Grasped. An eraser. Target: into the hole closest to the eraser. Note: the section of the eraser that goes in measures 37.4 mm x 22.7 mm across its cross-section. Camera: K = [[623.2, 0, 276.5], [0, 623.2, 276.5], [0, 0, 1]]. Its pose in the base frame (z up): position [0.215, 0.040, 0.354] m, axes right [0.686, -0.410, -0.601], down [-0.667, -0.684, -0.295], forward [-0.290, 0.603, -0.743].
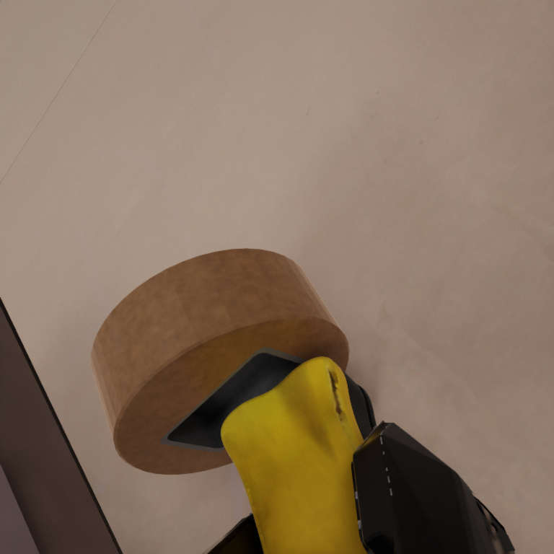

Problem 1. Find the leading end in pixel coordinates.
(288, 399)

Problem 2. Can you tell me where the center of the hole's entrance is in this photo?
(239, 403)

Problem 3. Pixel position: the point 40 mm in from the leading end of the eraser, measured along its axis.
(340, 531)

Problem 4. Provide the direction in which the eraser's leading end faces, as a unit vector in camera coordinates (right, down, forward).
[-0.29, -0.62, 0.73]

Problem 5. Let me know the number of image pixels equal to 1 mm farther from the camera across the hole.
1.8

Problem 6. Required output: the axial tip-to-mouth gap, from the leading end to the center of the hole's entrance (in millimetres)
4.3 mm

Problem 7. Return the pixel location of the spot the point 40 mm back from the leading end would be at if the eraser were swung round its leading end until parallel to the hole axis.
(359, 533)

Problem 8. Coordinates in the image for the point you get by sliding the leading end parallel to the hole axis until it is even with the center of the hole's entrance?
(282, 386)

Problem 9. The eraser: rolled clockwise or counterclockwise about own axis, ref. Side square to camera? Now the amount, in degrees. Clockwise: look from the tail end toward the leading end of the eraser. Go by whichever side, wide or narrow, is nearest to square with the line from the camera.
Counterclockwise, 19°

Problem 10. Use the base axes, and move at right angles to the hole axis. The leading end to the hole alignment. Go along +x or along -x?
-x

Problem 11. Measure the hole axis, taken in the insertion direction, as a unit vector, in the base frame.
[0.00, 1.00, 0.00]

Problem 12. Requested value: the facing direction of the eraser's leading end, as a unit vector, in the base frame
[0.00, 0.98, -0.19]

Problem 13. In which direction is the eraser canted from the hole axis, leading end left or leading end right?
Right

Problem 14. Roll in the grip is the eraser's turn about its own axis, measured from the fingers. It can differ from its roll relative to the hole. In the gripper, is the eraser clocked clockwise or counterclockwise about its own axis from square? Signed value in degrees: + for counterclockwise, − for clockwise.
-3

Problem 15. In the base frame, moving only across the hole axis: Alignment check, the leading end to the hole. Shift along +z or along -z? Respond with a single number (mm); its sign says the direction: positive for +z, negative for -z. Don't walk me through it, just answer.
8.3

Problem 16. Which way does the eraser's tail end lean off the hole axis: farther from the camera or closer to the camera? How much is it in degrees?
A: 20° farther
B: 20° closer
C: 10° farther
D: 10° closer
D

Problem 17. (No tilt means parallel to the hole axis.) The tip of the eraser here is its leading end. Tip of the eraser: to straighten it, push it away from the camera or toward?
Toward

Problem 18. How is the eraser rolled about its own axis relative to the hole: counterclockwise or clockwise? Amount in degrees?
Clockwise, 11°

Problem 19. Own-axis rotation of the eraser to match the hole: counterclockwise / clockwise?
Counterclockwise

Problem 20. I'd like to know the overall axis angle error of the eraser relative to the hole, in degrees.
11°
